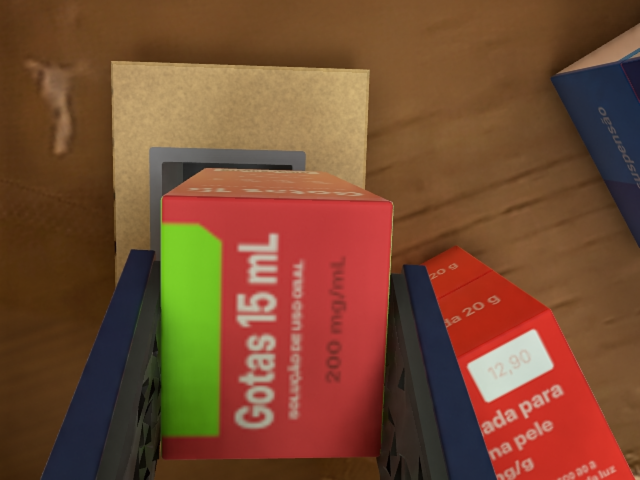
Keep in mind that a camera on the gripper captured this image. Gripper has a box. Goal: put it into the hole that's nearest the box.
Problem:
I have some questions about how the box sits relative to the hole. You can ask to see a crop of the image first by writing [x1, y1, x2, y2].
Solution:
[90, 0, 440, 350]
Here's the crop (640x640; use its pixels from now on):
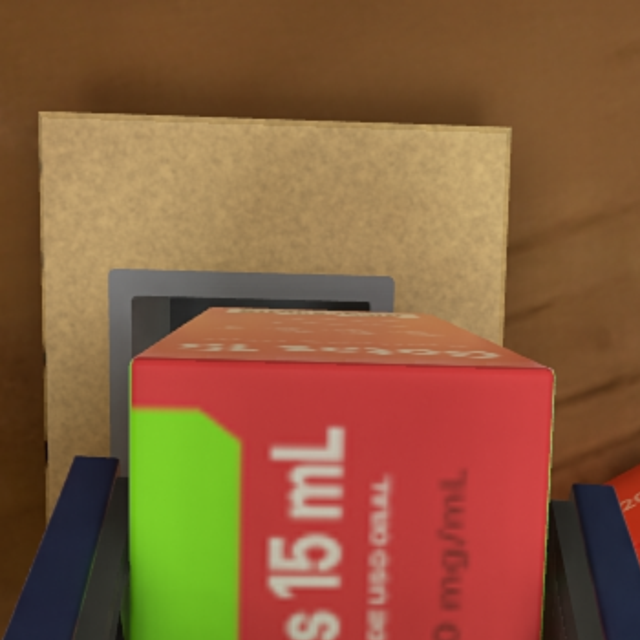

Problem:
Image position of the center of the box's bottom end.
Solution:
(319, 442)

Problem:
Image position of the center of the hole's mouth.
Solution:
(251, 436)

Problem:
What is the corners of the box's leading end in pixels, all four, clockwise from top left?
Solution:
(208, 306), (433, 313), (424, 571), (205, 569)

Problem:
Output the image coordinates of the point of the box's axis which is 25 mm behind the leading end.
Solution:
(322, 471)

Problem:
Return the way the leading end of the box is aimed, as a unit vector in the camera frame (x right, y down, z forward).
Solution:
[-0.10, -0.15, 0.98]

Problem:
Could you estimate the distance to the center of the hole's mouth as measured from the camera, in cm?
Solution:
19.9 cm

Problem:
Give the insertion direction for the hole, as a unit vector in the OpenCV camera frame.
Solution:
[-0.05, -0.16, 0.99]

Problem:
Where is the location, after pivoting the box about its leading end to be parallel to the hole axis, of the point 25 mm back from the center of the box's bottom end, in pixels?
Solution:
(312, 473)

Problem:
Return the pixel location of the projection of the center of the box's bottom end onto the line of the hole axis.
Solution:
(243, 450)

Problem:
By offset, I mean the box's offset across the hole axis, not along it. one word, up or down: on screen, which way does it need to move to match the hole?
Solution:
down

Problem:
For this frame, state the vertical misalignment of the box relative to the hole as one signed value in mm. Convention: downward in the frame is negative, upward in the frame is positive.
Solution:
+1.1 mm

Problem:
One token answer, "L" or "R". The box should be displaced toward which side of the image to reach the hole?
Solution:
L

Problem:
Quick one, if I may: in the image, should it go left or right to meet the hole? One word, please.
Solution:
left

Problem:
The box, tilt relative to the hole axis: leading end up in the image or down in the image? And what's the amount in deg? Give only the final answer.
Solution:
down, 1 deg
